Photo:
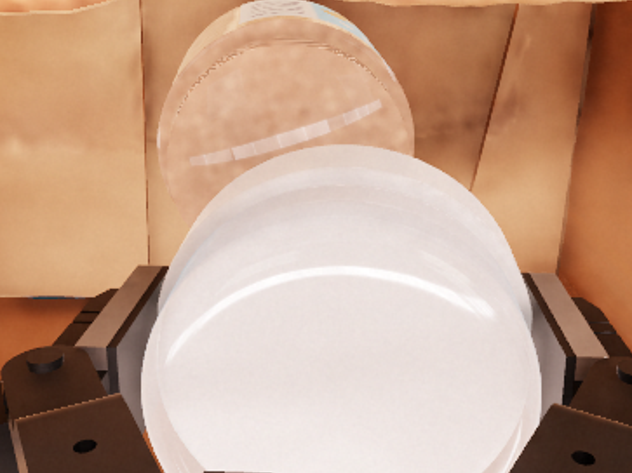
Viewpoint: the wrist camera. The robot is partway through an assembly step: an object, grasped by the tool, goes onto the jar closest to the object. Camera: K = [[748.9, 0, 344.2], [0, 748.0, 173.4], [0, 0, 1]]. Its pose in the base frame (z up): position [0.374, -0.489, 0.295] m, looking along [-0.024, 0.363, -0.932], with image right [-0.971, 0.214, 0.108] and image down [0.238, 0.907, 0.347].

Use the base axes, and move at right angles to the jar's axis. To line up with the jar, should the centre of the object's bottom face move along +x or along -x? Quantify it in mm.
5 mm +x
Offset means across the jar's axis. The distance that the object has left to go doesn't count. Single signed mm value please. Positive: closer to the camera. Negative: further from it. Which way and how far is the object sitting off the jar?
-17
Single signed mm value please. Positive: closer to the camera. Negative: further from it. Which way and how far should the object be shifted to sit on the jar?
17
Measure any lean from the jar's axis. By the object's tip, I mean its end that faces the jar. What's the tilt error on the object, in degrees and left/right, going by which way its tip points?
8° right
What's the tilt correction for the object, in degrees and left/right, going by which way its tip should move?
8° left
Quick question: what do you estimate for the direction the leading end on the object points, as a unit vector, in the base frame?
[-0.13, 0.05, -0.99]
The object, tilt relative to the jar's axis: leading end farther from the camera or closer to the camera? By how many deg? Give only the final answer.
3° farther
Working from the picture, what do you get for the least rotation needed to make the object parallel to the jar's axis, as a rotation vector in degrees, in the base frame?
[-3, -7, 0]
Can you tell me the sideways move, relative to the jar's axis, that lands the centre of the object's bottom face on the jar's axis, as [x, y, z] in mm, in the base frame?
[5.4, -17.1, 0.0]
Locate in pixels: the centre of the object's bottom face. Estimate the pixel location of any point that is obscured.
(345, 309)
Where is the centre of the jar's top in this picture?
(290, 167)
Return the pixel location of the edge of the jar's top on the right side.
(410, 146)
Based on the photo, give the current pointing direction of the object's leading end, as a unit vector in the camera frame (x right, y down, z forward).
[0.03, -0.33, 0.94]
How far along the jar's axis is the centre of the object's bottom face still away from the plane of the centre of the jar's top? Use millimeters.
44 mm
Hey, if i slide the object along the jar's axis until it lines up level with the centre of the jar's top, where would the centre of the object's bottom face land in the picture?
(327, 222)
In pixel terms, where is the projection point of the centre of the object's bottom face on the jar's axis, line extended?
(300, 243)
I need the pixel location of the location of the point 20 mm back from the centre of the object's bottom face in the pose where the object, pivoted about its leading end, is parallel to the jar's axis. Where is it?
(357, 367)
